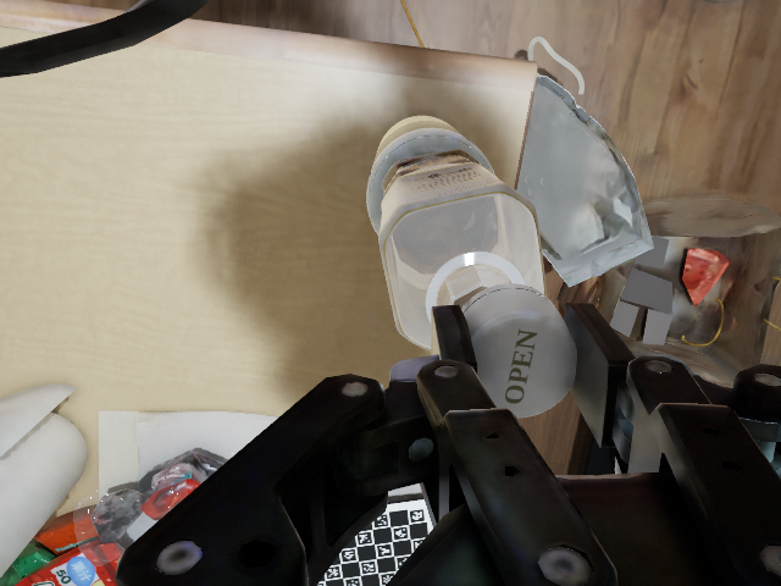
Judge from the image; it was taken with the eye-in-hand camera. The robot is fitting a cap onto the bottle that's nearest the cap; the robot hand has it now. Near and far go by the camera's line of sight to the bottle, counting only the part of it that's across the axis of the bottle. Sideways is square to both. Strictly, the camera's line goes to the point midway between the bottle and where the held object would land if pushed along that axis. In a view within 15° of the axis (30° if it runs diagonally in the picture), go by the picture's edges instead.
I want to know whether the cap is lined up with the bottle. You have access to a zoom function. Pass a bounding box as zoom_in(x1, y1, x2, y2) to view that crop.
zoom_in(370, 220, 570, 420)
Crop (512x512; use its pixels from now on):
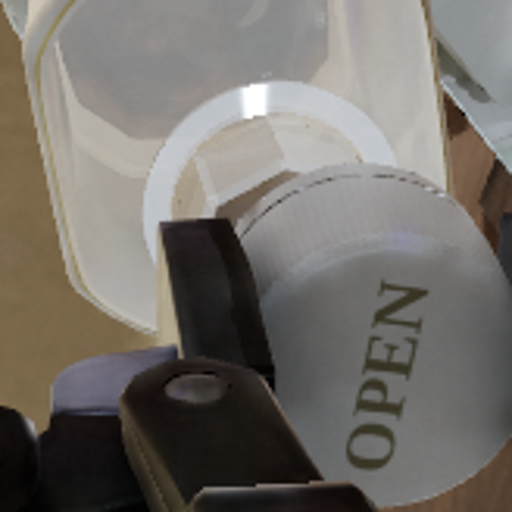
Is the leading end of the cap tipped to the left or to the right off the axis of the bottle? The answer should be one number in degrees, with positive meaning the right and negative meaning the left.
0
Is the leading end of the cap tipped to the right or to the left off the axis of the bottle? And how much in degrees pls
0°
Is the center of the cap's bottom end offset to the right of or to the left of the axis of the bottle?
right
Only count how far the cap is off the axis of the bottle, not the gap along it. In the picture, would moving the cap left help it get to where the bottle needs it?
Yes
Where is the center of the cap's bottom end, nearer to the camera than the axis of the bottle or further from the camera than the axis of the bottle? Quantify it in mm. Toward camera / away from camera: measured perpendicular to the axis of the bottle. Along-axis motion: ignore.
further, 3.5 mm
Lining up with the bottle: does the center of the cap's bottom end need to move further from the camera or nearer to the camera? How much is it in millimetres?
nearer, 3.5 mm
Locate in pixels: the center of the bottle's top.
(295, 264)
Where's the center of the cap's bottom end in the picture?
(350, 297)
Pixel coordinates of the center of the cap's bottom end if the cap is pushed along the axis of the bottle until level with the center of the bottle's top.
(340, 275)
